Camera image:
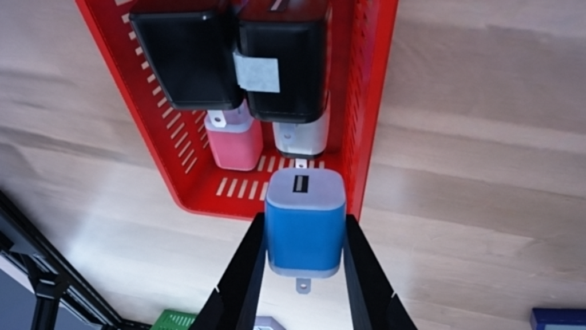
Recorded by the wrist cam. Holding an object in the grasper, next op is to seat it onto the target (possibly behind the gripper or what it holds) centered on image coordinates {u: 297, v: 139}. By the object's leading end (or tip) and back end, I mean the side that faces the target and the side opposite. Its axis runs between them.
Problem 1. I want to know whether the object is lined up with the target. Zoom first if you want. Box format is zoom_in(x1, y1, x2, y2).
zoom_in(150, 50, 420, 320)
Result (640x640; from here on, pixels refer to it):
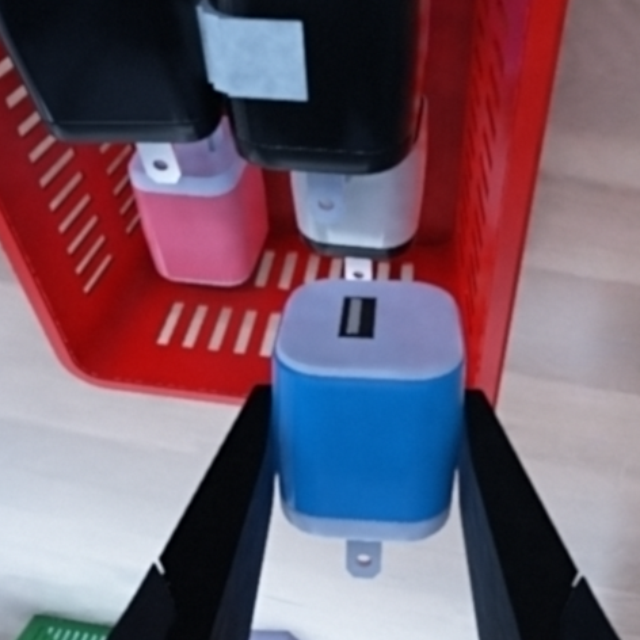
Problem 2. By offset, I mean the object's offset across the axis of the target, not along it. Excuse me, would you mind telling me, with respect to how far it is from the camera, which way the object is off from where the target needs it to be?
Too far from the camera
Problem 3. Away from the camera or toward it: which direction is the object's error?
Away from the camera.
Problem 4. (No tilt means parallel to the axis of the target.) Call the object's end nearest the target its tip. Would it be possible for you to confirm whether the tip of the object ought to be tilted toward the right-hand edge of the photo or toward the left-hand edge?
It ought to be tilted toward the right-hand edge.
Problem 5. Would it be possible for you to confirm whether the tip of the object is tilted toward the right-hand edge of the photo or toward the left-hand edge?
It is tilted toward the left-hand edge.
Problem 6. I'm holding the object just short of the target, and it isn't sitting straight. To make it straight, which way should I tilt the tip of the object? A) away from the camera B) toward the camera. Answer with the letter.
B
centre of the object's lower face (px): (372, 353)
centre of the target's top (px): (349, 211)
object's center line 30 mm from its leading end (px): (364, 462)
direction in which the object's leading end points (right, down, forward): [0.08, -0.47, 0.88]
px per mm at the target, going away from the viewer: 3.4
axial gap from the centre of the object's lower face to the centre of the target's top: 35.9 mm
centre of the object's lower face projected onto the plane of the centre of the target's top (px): (396, 227)
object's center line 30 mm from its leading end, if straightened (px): (344, 497)
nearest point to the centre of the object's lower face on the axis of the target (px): (317, 334)
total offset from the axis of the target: 11.0 mm
